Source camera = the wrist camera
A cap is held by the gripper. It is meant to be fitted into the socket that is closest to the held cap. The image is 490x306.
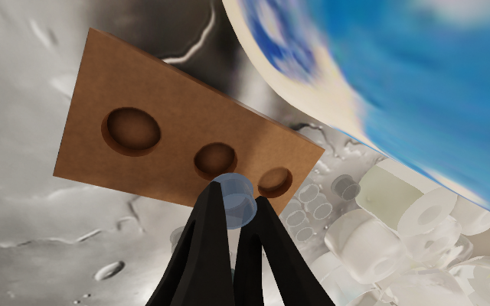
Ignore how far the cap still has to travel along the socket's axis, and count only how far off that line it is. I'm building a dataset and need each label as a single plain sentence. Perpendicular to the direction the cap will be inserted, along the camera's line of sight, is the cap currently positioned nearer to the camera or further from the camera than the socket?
It is positioned further from the camera.

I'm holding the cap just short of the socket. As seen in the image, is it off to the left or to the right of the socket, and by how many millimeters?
To the right, 2 mm

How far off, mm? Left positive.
-2 mm
